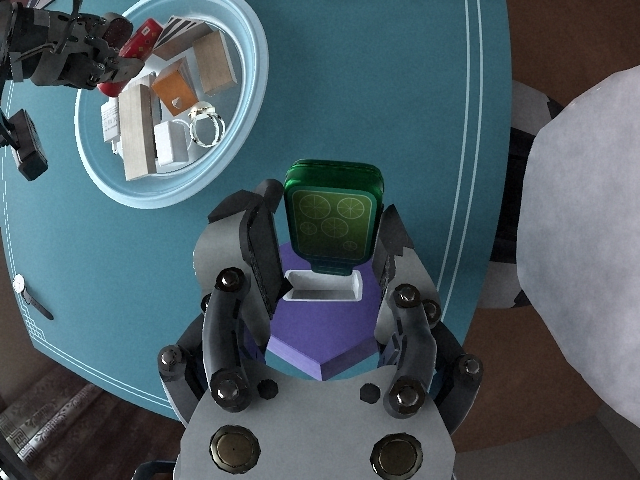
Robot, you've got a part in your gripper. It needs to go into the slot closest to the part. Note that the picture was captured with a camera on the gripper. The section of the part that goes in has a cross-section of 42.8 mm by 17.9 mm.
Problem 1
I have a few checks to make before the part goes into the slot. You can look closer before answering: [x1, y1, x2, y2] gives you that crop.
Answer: [250, 150, 440, 340]
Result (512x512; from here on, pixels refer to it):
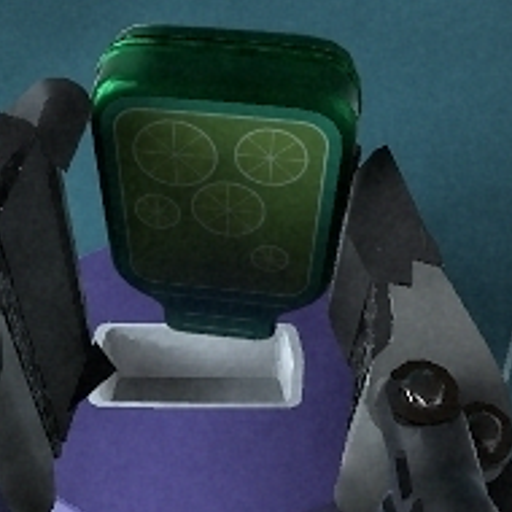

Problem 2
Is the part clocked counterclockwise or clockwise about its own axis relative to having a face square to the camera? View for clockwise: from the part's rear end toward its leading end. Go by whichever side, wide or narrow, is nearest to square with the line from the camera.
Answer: clockwise

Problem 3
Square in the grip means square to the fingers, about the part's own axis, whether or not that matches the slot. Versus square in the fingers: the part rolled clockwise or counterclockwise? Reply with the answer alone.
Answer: clockwise

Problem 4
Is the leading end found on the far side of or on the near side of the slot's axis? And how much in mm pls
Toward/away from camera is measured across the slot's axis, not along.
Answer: 0 mm

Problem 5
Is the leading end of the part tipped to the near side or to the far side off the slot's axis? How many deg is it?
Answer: far side, 0.4°

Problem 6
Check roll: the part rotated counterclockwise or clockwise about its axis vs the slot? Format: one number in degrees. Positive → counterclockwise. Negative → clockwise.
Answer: -7.4

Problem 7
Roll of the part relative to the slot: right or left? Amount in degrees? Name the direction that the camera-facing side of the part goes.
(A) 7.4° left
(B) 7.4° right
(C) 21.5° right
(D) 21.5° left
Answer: A
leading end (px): [224, 308]
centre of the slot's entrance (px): [195, 364]
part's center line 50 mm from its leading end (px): [226, 125]
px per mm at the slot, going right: 4.3
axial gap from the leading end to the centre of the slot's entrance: 22 mm
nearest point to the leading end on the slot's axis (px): [192, 308]
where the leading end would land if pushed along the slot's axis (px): [223, 364]
